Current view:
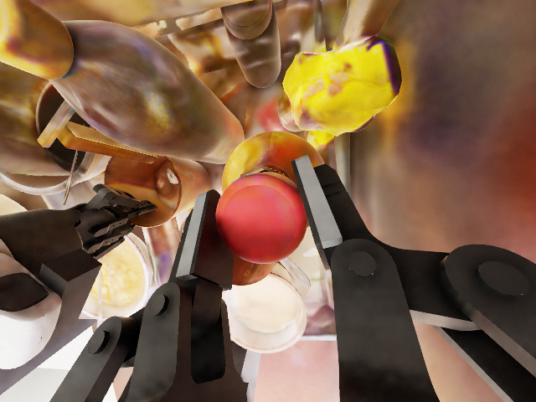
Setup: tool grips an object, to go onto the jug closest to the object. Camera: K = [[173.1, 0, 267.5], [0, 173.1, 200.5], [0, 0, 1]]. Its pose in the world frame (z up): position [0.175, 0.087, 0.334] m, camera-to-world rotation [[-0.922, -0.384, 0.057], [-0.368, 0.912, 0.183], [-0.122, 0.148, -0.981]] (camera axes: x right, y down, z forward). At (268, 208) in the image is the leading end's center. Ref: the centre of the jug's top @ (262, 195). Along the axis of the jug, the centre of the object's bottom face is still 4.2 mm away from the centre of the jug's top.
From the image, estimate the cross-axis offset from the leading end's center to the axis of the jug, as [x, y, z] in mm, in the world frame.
[5.6, -4.3, 0.0]

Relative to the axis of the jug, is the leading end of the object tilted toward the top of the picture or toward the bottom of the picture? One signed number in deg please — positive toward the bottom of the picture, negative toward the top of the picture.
-3

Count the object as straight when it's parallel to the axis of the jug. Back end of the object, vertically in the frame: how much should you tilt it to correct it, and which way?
3°, up

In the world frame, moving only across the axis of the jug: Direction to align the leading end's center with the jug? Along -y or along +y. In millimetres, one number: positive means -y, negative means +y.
4

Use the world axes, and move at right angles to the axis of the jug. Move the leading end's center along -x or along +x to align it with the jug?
+x

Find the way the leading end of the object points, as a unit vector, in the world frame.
[-0.02, -0.05, -1.00]

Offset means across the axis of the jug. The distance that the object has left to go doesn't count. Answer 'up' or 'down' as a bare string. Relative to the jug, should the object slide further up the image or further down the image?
up

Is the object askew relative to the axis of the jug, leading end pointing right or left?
Right

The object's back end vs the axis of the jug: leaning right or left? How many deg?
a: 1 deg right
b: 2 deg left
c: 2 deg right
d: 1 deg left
b

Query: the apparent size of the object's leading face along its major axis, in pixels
73 px

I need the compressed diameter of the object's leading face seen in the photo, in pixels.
70 px

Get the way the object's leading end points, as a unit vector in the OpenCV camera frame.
[0.16, -0.19, 0.97]

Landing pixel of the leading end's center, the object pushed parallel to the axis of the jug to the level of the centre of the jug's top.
(269, 207)
